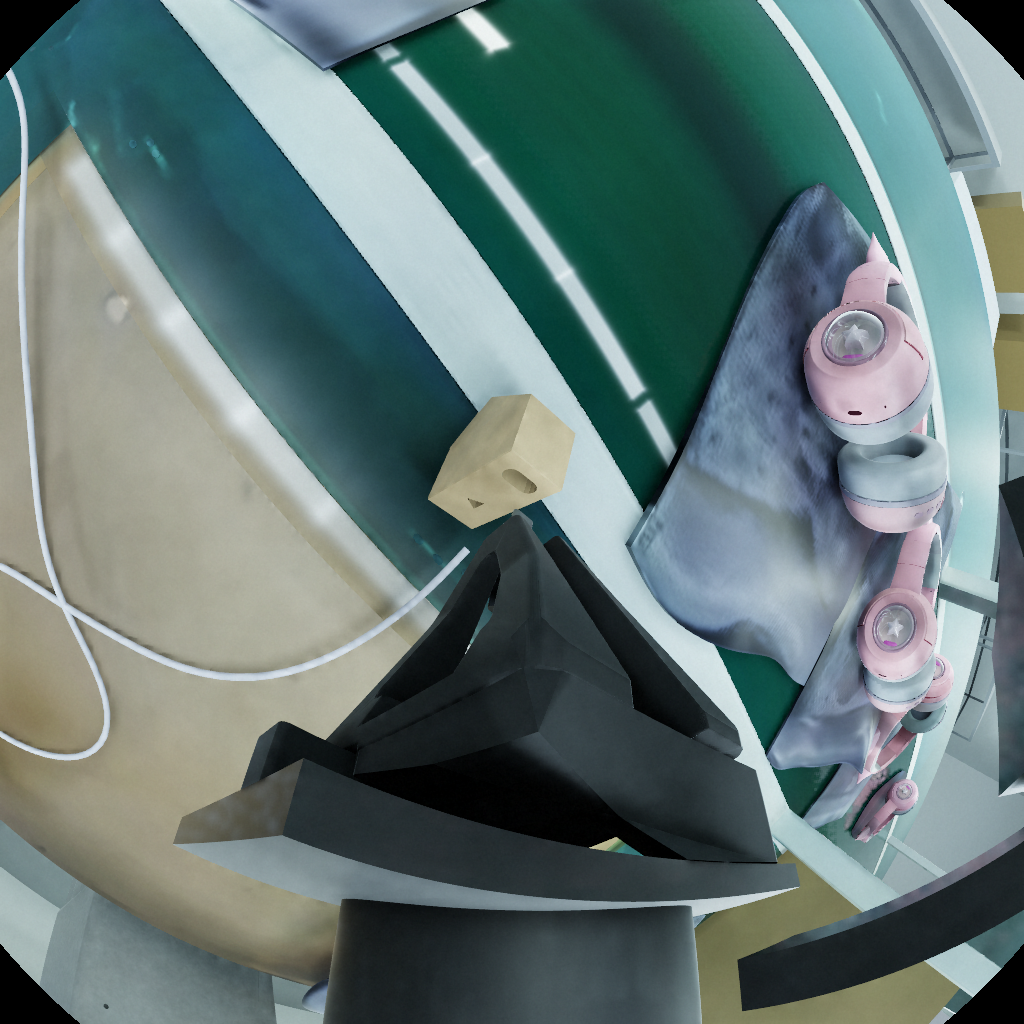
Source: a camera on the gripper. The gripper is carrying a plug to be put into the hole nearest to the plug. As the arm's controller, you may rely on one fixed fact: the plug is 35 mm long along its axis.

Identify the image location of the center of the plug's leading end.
(523, 516)

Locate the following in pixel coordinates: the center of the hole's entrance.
(519, 481)

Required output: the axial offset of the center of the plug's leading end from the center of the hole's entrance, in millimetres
10

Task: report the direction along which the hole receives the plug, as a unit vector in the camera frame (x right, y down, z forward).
[0.25, -0.80, 0.54]

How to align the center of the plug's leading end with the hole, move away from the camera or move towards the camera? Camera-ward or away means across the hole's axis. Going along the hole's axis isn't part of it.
towards

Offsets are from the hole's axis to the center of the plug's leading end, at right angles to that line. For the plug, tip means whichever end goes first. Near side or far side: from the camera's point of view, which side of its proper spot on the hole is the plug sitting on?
Far side

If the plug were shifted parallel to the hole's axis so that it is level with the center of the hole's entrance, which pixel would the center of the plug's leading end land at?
(530, 491)

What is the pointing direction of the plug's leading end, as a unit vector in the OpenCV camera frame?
[0.24, -0.73, 0.64]

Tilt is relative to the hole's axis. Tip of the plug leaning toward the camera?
No

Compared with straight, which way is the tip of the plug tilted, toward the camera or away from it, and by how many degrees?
Away from the camera, 7°
